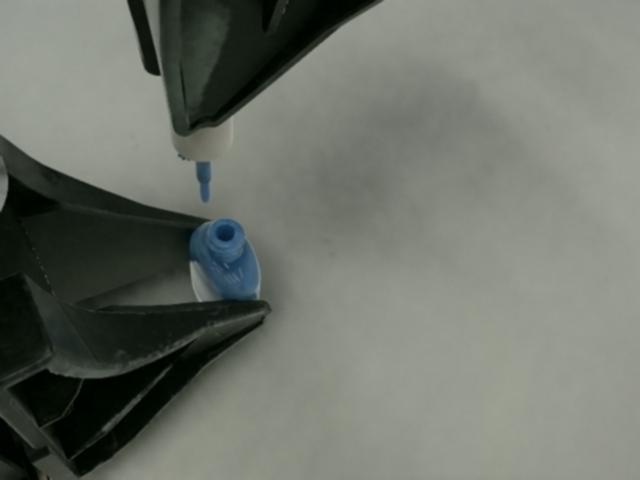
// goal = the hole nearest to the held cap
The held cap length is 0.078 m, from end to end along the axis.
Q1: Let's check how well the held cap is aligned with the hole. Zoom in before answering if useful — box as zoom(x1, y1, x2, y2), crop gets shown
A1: zoom(140, 150, 270, 280)
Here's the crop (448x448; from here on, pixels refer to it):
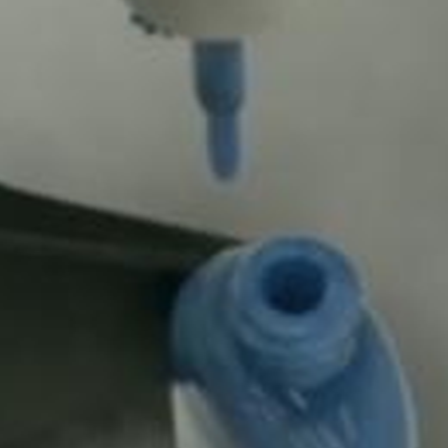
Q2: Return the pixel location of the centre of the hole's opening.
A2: [294, 284]
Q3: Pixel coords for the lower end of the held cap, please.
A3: [225, 177]
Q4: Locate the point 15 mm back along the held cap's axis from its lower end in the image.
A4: [220, 88]
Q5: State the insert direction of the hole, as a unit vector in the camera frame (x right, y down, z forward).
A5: [-0.14, 0.47, 0.87]
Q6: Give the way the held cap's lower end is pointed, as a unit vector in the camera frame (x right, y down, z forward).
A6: [-0.13, 0.46, 0.88]
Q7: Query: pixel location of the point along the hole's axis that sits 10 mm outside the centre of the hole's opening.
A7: [294, 232]
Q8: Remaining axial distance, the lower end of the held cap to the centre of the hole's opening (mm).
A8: 6.9 mm
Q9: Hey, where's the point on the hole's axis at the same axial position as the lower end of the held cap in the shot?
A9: [294, 249]
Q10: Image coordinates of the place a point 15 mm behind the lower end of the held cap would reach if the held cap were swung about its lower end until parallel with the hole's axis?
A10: [222, 87]
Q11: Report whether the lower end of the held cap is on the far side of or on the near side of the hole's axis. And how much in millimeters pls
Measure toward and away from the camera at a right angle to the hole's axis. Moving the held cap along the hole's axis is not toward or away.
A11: 7.7 mm to the far side
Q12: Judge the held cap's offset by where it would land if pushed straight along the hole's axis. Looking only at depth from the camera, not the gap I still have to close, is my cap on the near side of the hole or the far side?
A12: It's on the far side.
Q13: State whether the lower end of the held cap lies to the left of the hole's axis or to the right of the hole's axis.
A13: Left
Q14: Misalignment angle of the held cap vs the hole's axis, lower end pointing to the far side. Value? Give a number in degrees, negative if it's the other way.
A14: 1
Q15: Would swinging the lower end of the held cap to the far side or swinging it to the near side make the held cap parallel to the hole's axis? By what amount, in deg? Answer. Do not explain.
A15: 1° to the near side
